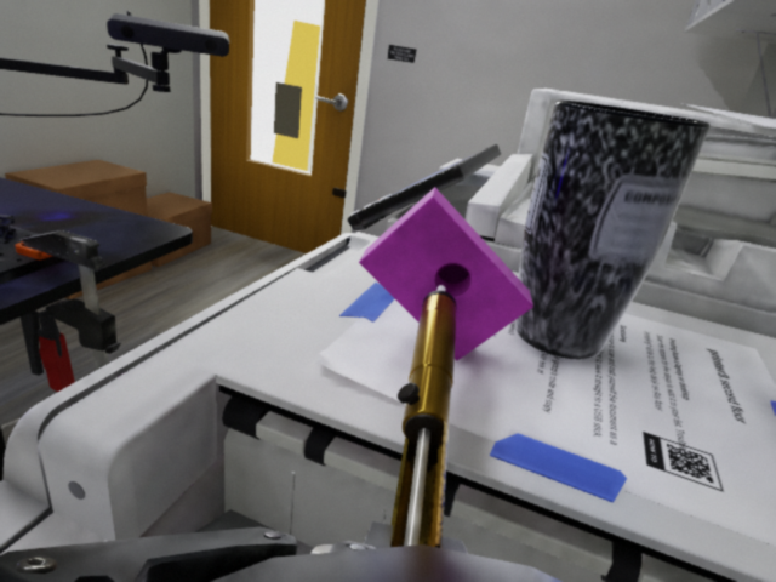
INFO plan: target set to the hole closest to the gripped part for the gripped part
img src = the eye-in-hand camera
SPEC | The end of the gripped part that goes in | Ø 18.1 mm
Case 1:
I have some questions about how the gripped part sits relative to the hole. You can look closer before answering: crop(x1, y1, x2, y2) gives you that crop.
crop(370, 230, 500, 360)
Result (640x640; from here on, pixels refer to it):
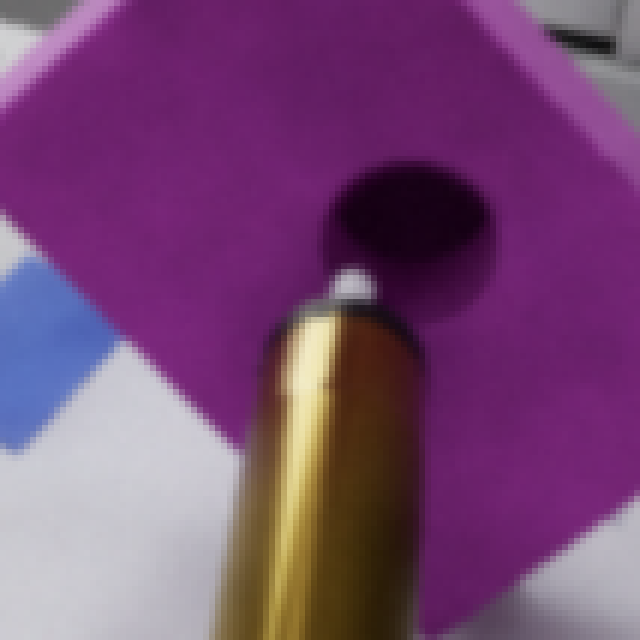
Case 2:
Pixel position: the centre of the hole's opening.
[408, 245]
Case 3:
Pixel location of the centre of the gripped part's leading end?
[353, 288]
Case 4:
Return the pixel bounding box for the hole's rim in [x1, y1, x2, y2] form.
[319, 162, 498, 326]
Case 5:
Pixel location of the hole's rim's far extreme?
[401, 326]
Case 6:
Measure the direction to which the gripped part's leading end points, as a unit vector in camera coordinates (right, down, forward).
[0.15, -0.45, 0.88]
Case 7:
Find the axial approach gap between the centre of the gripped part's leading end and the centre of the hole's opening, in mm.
0.4 mm
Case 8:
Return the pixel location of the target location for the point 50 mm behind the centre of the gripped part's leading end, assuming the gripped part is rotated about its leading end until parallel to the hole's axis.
[331, 484]
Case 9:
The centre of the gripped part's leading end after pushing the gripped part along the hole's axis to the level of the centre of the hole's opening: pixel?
[353, 287]
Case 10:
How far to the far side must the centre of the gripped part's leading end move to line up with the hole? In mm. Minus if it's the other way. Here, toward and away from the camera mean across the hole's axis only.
-6.1
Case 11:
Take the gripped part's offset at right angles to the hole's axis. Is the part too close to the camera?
No.
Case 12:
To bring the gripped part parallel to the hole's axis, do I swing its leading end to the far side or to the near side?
Far side
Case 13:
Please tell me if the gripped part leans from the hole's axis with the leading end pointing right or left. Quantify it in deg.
0°
